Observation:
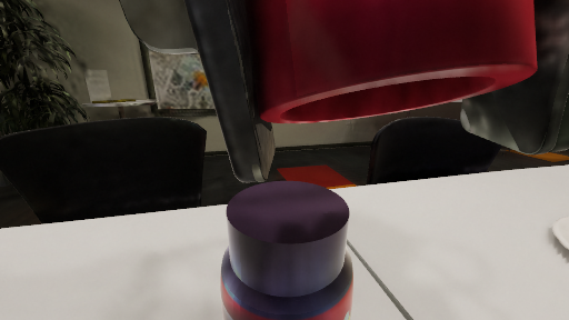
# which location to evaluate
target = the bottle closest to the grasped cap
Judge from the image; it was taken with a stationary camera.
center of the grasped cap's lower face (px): x=372, y=107
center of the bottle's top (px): x=287, y=204
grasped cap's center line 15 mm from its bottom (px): x=366, y=40
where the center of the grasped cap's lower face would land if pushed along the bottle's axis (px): x=356, y=235

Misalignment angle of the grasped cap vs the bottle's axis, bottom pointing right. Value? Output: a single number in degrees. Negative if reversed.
+9

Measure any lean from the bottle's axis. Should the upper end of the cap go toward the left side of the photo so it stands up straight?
No

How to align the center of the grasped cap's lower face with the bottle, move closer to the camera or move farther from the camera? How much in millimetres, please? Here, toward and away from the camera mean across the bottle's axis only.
14 mm farther

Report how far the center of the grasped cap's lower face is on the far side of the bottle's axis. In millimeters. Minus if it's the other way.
-14

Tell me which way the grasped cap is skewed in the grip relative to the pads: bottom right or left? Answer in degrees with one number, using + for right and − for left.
-1

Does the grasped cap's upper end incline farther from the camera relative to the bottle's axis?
yes

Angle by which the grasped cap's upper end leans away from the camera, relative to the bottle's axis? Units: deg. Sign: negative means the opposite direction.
+13
